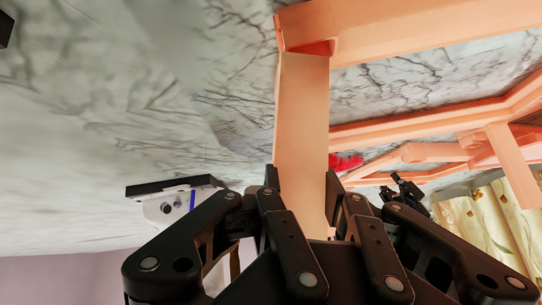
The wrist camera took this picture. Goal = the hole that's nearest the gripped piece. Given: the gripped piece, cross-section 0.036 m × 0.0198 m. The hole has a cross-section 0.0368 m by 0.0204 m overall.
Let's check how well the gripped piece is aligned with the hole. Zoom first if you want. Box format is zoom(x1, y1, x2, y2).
zoom(210, 20, 440, 250)
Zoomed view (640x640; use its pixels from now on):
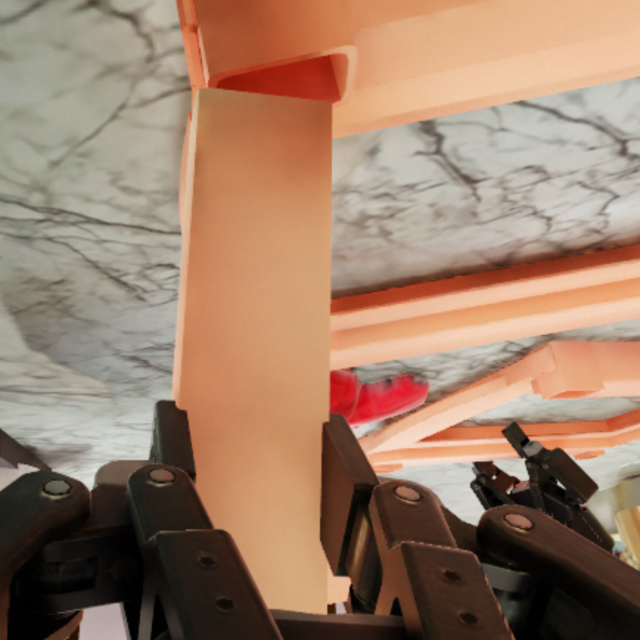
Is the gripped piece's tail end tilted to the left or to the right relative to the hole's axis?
Left
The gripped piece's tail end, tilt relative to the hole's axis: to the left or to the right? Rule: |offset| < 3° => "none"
Left
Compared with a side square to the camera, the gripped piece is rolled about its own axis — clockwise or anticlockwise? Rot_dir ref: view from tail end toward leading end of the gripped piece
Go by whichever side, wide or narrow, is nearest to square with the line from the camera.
Clockwise
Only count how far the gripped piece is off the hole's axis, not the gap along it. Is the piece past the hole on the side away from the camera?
No
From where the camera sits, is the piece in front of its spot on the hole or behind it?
in front
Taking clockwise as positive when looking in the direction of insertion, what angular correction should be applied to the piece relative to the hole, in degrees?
-13.7°
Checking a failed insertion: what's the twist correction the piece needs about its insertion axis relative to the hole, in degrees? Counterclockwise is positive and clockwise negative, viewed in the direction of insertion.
13.7°
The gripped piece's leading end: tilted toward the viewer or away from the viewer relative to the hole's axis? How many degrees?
2.5° toward
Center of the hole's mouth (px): [281, 90]
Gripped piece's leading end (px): [258, 116]
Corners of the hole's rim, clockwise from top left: [213, 79], [351, 49], [345, 101], [220, 127]
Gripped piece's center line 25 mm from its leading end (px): [255, 199]
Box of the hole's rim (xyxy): [213, 49, 351, 127]
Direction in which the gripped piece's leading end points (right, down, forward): [0.07, -0.96, 0.25]
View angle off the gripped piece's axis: 55.5°
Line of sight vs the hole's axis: 50.4°
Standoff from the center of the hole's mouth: 9.6 mm
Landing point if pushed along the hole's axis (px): [253, 89]
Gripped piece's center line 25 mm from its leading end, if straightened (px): [275, 194]
